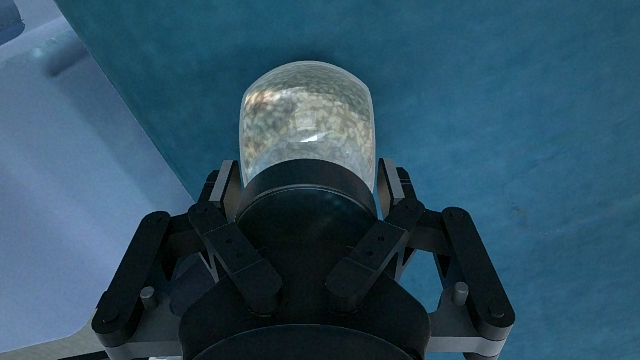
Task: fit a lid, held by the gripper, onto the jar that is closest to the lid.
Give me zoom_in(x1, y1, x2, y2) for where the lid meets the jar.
zoom_in(210, 80, 440, 310)
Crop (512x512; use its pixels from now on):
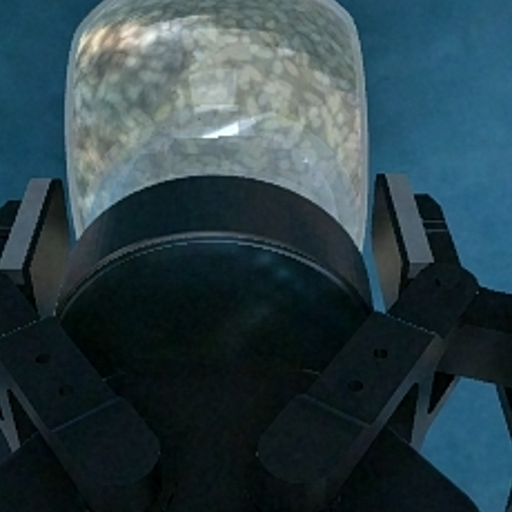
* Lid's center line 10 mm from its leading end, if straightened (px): (216, 333)
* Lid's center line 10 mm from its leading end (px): (216, 333)

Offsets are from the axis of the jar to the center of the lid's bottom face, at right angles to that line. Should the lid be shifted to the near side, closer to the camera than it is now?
Yes

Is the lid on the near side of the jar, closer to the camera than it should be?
No
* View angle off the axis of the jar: 40 degrees
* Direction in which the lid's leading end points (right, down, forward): [-0.01, -0.59, 0.81]
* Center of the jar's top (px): (221, 285)
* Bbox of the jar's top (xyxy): [80, 167, 361, 382]

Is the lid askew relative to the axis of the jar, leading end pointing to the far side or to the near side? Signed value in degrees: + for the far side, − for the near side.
0
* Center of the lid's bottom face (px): (217, 301)
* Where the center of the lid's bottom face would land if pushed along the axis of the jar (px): (217, 293)

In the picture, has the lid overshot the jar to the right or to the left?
It has overshot to the left.

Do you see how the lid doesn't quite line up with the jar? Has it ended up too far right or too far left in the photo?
It's ended up too far left.
